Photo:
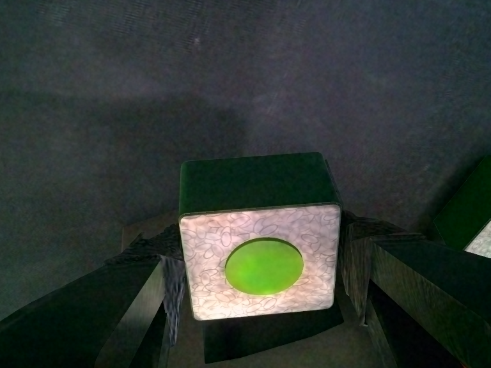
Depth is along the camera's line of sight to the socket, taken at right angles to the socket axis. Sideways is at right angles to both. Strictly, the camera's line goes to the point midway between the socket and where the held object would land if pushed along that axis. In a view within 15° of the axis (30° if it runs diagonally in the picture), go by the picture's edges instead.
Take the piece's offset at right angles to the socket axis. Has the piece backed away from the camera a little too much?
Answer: Yes

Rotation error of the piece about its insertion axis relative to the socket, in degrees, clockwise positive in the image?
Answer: +1.9

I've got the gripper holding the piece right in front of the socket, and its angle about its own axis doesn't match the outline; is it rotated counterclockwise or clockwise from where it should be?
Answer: It's rotated 1.9° clockwise from where it should be.

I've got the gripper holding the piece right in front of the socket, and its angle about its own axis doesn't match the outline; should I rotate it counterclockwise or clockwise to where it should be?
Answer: Rotate it 1.9° counterclockwise.

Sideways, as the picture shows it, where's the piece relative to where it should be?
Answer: Too far right

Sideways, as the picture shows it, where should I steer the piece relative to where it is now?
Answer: Further left

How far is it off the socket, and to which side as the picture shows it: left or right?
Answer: 1.2 mm to the right

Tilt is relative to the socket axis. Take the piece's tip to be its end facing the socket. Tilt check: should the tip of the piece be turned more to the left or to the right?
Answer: right

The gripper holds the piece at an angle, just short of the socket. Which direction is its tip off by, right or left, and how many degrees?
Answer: Left, 17.1 degrees
